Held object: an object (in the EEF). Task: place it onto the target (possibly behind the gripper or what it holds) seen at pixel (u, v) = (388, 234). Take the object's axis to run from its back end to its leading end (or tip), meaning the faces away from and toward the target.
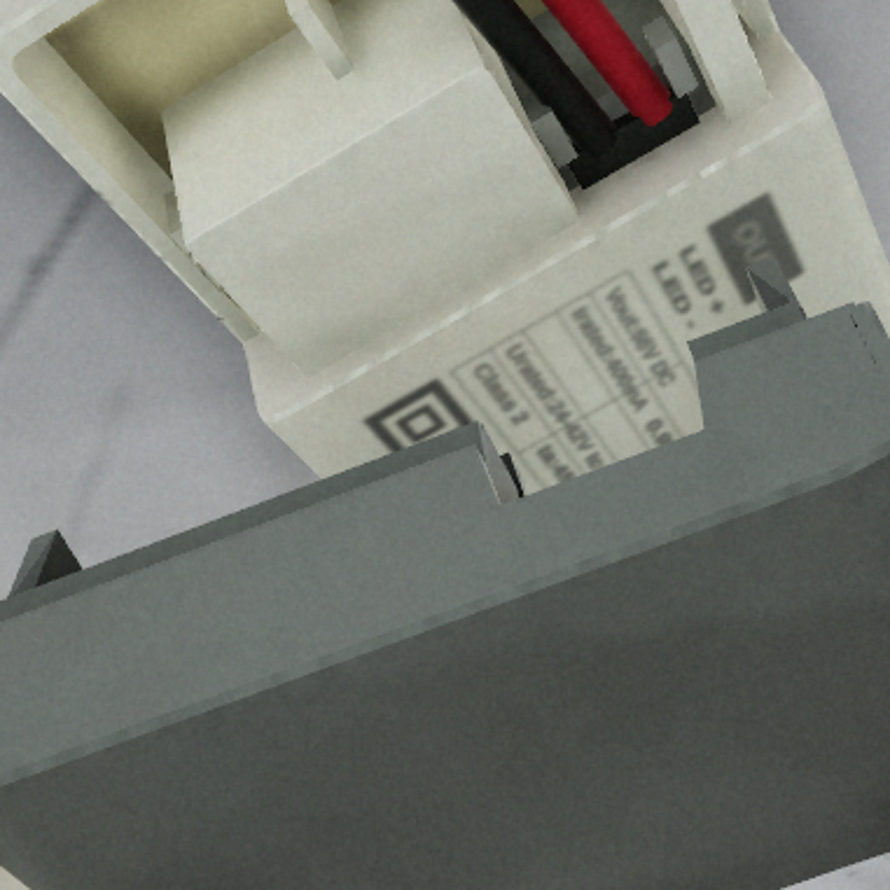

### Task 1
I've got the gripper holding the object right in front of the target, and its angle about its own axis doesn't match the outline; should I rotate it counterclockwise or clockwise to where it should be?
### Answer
Rotate it 8° counterclockwise.
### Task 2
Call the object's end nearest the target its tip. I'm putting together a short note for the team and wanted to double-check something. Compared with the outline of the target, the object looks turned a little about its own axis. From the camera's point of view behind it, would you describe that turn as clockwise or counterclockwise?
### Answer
Clockwise
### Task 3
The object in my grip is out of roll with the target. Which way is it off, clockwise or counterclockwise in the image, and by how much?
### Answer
Clockwise, by 8°.
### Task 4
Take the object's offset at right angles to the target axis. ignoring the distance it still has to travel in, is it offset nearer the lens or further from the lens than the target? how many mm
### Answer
further from the lens, 2.5 mm
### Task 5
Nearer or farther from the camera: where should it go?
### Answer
nearer
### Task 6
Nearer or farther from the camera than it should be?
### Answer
farther
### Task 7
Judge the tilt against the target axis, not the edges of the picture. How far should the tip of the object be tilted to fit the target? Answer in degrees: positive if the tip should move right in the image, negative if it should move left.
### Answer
-6°
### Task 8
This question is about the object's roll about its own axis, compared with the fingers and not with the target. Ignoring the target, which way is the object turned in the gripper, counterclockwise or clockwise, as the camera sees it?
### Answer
It's turned clockwise in the gripper.
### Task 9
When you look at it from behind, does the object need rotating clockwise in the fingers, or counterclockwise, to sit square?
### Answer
counterclockwise
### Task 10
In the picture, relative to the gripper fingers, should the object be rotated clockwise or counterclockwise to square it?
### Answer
It should be rotated counterclockwise.
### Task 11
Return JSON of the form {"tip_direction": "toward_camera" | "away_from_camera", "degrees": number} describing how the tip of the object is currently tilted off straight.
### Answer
{"tip_direction": "away_from_camera", "degrees": 5}
